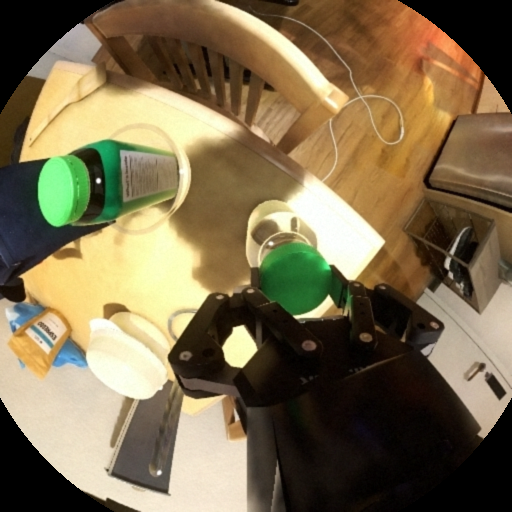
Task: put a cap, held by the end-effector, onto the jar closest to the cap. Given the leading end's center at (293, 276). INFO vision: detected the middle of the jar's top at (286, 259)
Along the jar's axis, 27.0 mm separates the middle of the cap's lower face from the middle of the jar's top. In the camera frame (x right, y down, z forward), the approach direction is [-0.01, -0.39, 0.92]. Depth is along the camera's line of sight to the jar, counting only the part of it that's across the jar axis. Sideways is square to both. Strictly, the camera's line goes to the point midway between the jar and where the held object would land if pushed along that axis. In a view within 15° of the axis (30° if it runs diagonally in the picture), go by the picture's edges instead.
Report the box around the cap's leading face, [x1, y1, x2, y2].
[257, 242, 326, 304]

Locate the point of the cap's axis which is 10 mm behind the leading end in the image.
(295, 282)

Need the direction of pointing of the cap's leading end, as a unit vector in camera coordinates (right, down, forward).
[-0.03, -0.39, 0.92]

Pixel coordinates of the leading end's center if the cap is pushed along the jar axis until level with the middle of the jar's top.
(288, 262)

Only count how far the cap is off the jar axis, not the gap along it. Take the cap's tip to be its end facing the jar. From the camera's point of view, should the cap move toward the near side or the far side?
Toward the near side.

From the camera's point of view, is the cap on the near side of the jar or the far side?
The far side.

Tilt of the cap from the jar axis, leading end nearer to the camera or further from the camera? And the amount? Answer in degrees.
1 degree nearer
